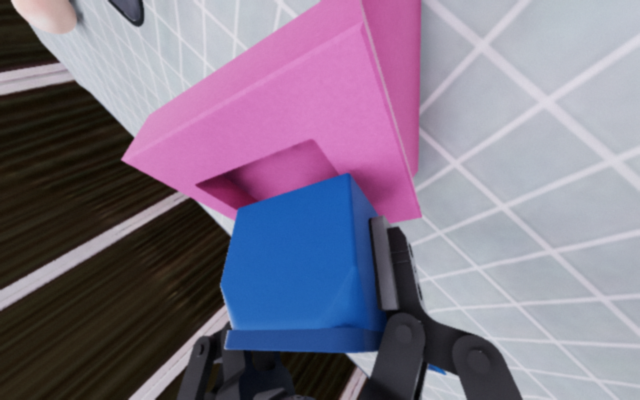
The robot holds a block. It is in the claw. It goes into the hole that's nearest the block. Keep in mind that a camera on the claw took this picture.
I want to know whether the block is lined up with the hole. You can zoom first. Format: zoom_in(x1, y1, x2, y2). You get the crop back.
zoom_in(80, 30, 450, 400)
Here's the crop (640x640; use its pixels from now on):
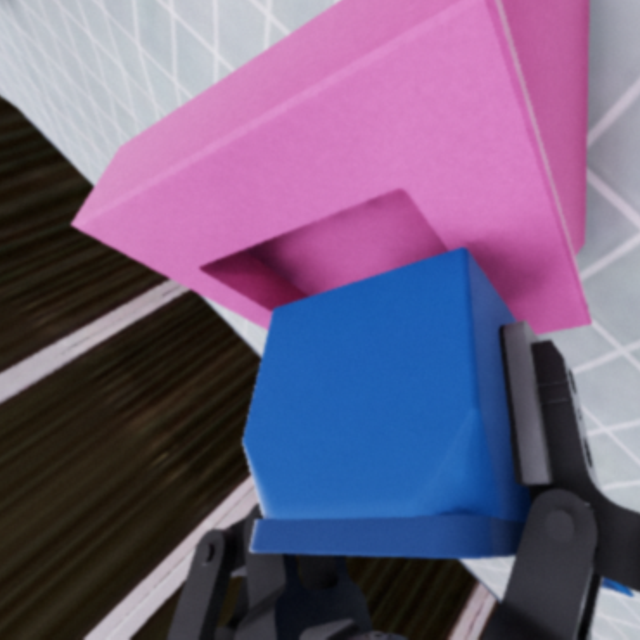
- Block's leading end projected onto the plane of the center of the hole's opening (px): [413, 313]
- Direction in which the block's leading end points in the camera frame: [0.01, -0.85, 0.53]
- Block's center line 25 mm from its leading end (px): [412, 405]
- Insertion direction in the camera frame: [0.01, -0.85, 0.53]
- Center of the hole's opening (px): [361, 295]
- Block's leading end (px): [413, 328]
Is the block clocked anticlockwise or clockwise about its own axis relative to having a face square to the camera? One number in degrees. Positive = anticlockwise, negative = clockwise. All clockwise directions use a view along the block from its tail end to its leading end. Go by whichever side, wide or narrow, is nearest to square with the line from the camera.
29
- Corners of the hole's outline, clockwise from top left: [196, 267], [402, 186], [498, 318], [340, 352]
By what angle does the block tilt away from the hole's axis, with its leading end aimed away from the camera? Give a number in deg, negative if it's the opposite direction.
1
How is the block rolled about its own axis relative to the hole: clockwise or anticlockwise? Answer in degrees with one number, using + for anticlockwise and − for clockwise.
1
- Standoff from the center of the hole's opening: 5 mm
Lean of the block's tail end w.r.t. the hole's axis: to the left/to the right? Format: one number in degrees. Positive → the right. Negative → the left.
0
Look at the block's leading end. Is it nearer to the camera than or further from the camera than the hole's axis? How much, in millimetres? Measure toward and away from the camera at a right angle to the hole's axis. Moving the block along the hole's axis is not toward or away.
9 mm further
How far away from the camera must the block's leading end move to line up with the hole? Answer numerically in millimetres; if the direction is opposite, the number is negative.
-9
